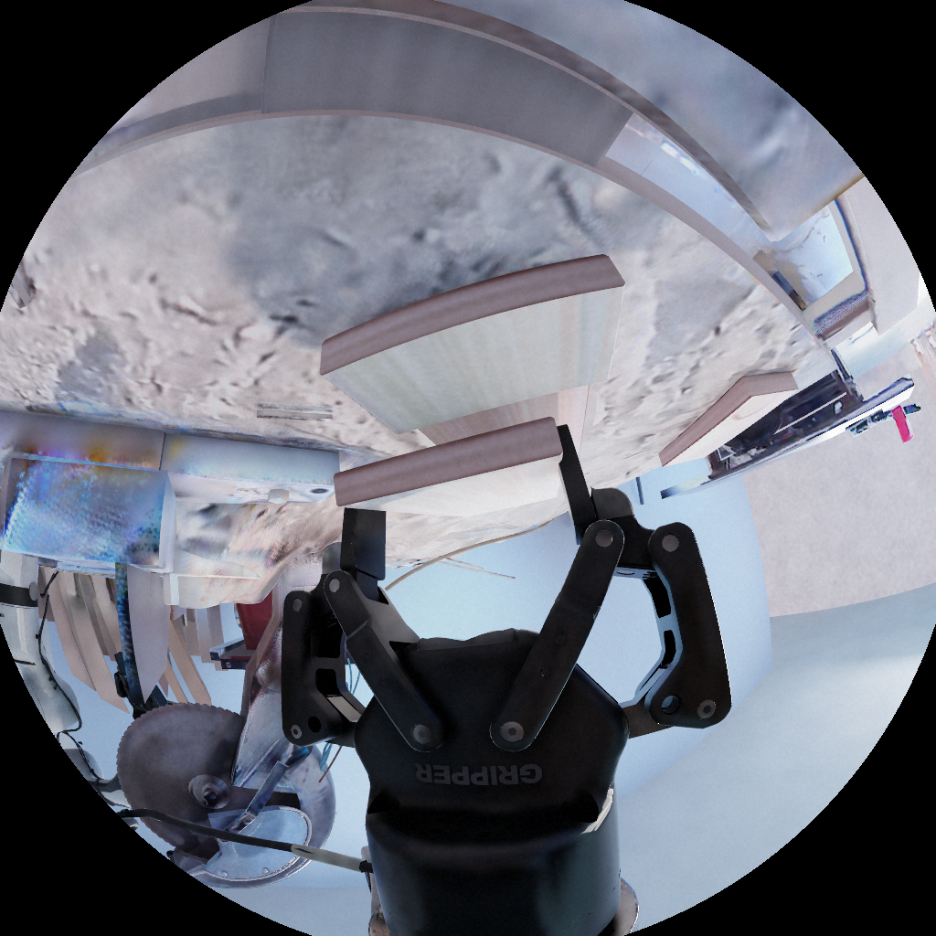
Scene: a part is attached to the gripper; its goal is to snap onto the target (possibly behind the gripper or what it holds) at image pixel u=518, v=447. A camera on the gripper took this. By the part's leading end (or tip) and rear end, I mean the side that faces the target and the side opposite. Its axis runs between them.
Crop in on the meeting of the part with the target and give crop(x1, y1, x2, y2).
crop(210, 80, 690, 560)
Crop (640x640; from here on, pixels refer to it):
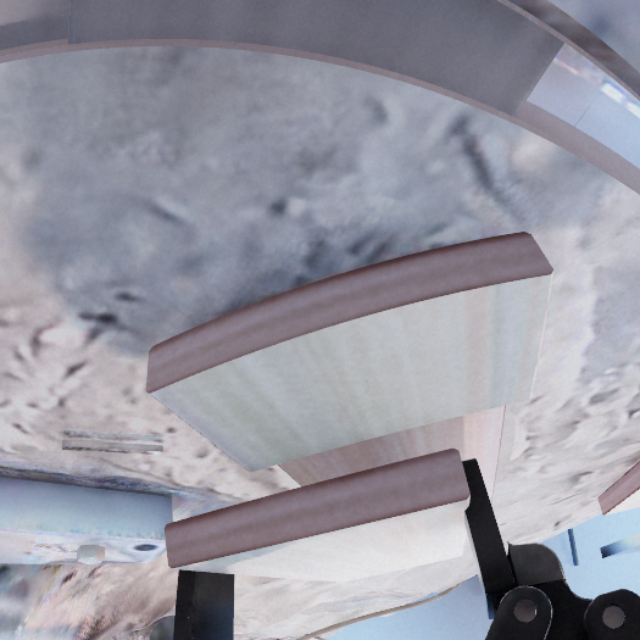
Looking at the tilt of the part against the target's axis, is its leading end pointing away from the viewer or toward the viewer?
toward
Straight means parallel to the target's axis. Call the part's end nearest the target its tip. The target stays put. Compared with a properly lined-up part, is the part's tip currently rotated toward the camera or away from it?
The tip is rotated 6° toward the camera.
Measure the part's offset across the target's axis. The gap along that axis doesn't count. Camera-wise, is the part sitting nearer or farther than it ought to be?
farther
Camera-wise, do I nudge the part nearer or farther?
nearer
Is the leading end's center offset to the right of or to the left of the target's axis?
left
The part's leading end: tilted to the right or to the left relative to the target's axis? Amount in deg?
1° left
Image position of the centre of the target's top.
x=411, y=489
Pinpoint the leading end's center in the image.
x=369, y=533
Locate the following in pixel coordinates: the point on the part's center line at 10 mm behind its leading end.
x=374, y=556
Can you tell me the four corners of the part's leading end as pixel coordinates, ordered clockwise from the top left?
x=163, y=524, x=457, y=446, x=459, y=536, x=338, y=563
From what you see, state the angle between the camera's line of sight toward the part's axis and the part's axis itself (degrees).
81
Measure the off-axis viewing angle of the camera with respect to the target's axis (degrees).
71
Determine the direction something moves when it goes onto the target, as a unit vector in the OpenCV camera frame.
[-0.16, -0.94, 0.30]
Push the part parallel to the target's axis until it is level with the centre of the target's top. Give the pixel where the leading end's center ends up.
x=363, y=501
